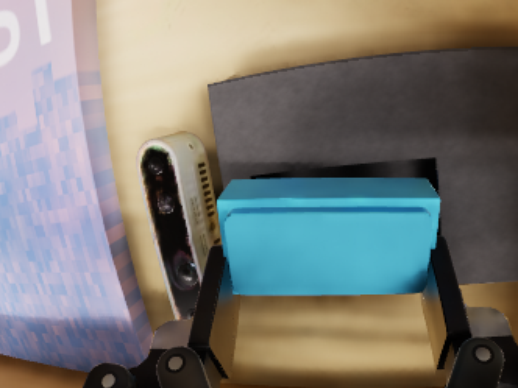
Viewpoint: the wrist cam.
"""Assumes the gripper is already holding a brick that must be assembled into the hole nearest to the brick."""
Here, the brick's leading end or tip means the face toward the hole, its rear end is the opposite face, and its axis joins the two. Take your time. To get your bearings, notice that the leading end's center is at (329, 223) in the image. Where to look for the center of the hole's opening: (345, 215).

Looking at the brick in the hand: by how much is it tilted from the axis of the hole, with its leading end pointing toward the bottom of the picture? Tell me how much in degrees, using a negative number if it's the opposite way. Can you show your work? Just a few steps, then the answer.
Leading end at (329, 223)
20 mm back along its center line: (328, 250)
If it were straight, that would be at (315, 242)
The difference has a component of 8.2 px toward the bottom of the picture
At about 3.25 px/mm, that's 8.2 / 3.25 = 2.5 mm
Its rear end leans asin(2.5 / 20) = 7° that way, so its leading end points toward the top of the picture
Answer: -7

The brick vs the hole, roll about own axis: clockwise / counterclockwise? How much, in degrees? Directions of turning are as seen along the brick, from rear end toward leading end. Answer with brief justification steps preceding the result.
Across its leading end, its midline runs from (235, 224) to (423, 222)
Matched to the hole, that would run from (238, 235) to (423, 211)
So it's rolled about 8° clockwise
Answer: Clockwise, 8°

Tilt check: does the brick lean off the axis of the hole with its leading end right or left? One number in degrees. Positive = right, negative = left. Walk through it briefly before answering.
Leading end at (329, 223)
20 mm back along its center line: (328, 250)
If it were straight, that would be at (315, 242)
The difference has a component of 12.6 px right
At about 3.36 px/mm, that's 12.6 / 3.36 = 3.8 mm
Its rear end leans asin(3.8 / 20) = 11° that way, so its leading end points left
Answer: -11
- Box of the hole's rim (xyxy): [250, 157, 442, 266]
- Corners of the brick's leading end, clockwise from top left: (231, 179), (427, 178), (419, 263), (240, 265)
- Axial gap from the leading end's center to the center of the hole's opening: 13.5 mm
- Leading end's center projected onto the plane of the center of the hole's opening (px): (337, 212)
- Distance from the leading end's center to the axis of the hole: 3.1 mm
